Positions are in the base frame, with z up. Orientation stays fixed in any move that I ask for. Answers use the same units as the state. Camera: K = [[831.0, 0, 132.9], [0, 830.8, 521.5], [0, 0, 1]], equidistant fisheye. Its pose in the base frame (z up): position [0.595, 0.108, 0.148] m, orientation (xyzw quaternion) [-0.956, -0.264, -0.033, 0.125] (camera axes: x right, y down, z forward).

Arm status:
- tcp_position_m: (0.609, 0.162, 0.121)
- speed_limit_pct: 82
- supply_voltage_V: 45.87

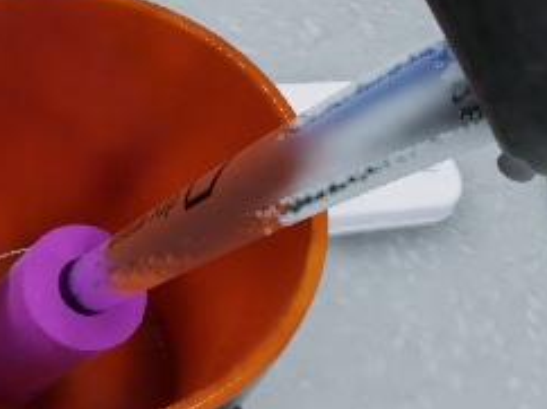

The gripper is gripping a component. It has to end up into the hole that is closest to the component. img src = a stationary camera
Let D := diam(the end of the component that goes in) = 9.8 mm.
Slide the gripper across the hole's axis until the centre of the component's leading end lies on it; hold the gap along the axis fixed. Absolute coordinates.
(0.609, 0.162, 0.121)

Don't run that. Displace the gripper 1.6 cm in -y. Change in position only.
(0.000, -0.016, 0.000)
